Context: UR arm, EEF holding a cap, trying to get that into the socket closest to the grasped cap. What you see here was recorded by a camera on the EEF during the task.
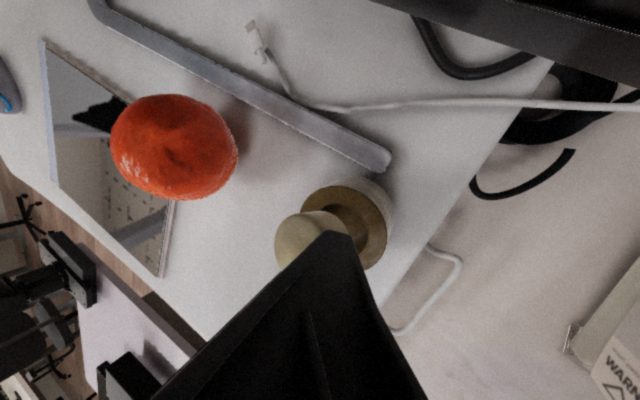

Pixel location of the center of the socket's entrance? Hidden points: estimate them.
(338, 231)

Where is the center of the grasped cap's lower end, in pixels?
(322, 243)

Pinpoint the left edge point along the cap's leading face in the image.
(297, 236)

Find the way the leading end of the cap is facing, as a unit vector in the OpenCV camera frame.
[0.57, -0.03, 0.82]

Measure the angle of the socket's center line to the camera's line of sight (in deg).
30 degrees

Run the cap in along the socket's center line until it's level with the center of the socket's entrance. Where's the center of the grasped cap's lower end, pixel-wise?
(342, 221)

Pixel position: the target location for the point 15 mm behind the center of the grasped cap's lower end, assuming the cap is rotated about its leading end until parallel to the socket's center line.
(307, 258)

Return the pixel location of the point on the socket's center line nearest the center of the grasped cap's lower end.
(318, 255)

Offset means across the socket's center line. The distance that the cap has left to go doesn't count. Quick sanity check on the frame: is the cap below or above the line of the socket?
Above

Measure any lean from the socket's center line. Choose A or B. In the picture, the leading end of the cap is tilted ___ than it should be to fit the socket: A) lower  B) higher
A

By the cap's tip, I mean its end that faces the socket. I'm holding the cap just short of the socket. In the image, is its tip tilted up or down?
Down

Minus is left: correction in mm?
-2.0 mm

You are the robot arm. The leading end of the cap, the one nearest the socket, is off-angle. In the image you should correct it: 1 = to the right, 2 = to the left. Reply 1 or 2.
2

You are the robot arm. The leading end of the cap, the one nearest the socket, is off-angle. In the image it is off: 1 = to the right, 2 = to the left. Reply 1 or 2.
1
